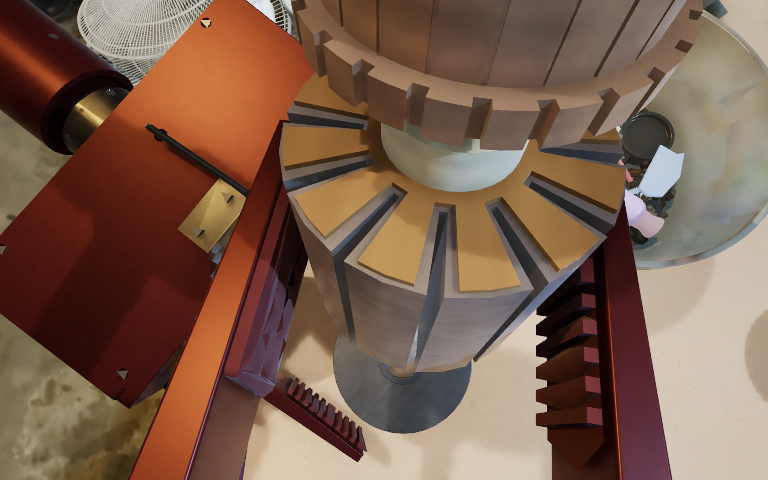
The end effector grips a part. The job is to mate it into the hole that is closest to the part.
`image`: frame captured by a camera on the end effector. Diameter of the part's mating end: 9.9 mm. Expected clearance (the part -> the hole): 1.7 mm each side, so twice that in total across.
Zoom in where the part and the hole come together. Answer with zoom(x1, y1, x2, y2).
zoom(350, 300, 450, 400)
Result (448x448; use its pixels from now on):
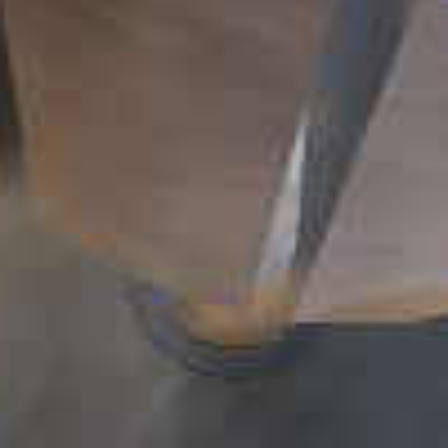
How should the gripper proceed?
Tilt the part's rear end 3° left and 18° down in the image, pivoting on its leading end. Move the part 3 mm down in the image. Then slide it straight in.
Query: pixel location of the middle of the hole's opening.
x=233, y=268
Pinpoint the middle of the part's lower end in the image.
x=237, y=235
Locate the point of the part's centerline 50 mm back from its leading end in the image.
x=279, y=45
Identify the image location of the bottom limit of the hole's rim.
x=233, y=349
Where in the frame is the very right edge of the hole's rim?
x=311, y=268
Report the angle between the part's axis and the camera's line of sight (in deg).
14°
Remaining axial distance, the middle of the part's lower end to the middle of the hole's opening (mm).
Unclear when looking along the axis: about 0 to 12 mm. A side view would settle it.
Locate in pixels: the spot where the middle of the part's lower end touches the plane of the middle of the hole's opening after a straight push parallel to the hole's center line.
x=237, y=232
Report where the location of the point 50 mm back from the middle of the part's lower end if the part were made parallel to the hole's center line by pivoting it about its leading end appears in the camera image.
x=238, y=309
